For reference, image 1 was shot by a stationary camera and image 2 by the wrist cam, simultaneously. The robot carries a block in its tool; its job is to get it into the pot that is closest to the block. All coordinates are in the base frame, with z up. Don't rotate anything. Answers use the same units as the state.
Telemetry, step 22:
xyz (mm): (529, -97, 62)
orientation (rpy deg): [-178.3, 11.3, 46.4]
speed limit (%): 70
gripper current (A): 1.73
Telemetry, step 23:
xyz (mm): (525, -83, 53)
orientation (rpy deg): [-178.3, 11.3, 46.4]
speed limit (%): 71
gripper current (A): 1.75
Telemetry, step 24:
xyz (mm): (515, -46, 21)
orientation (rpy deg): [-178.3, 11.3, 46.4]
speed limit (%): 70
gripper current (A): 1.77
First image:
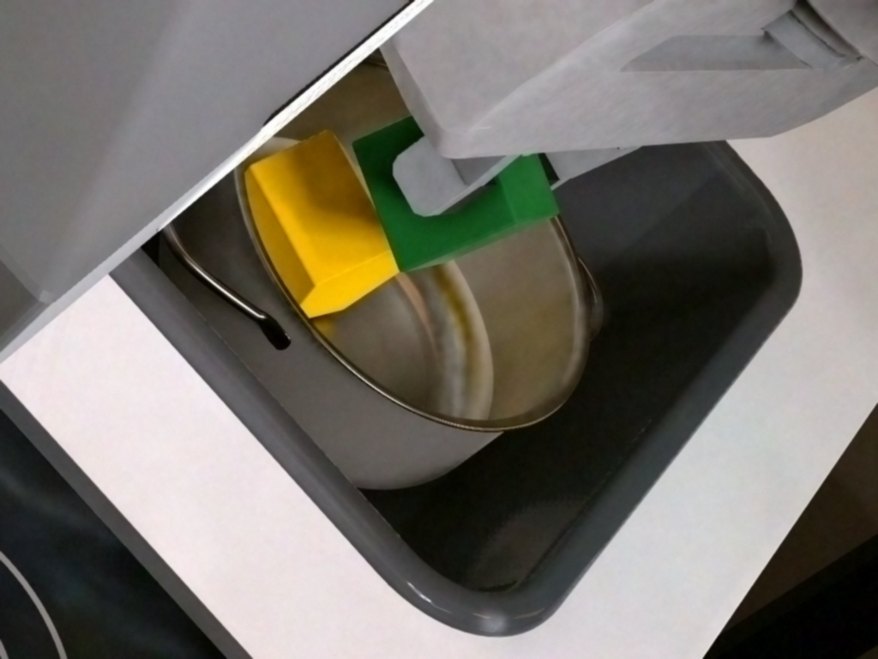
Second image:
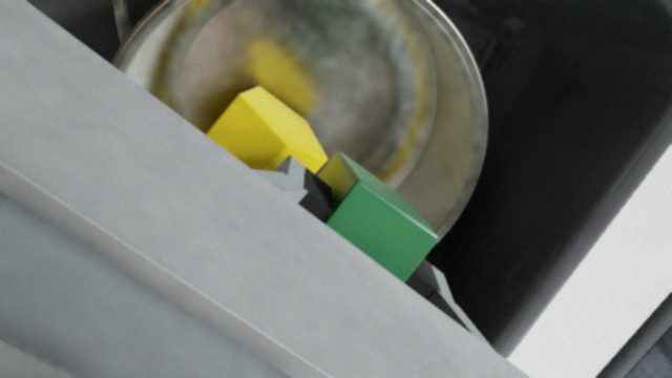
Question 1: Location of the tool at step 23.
(525, -83, 53)

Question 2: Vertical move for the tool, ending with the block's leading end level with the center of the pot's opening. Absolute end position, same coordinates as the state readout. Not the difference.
(515, -46, 9)

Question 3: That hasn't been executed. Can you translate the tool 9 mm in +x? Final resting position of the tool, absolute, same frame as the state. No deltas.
(524, -46, 21)

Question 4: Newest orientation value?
[-178.3, 11.3, 46.4]
